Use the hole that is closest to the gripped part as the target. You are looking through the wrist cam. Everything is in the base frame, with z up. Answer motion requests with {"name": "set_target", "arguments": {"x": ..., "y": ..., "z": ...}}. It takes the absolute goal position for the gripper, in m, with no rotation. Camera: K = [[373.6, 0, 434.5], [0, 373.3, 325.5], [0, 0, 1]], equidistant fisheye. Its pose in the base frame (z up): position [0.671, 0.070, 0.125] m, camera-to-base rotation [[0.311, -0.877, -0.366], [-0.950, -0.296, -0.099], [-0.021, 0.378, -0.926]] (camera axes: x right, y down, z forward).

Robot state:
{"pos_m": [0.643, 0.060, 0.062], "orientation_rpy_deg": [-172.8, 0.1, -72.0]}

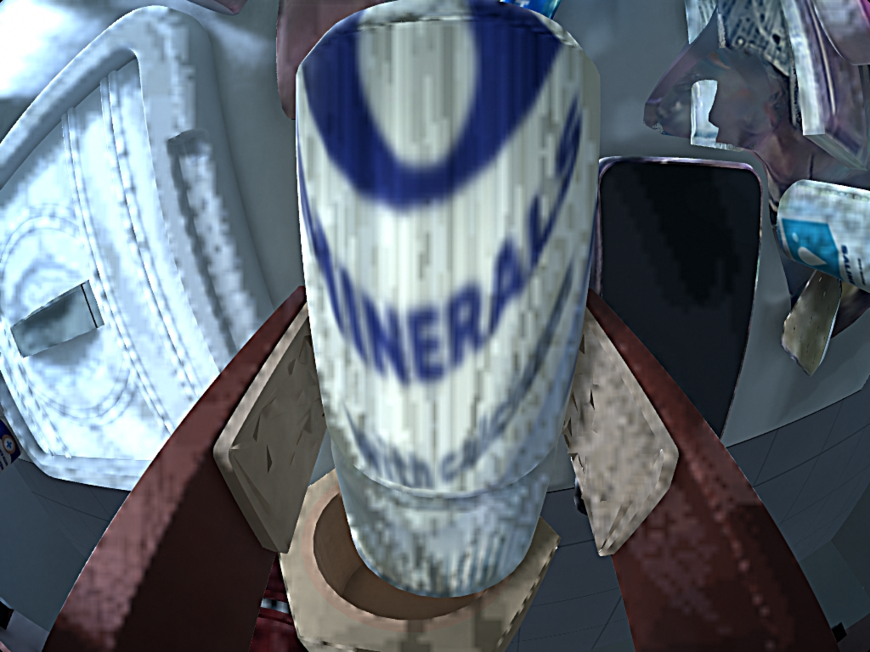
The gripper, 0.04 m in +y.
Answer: {"name": "set_target", "arguments": {"x": 0.643, "y": 0.100, "z": 0.062}}
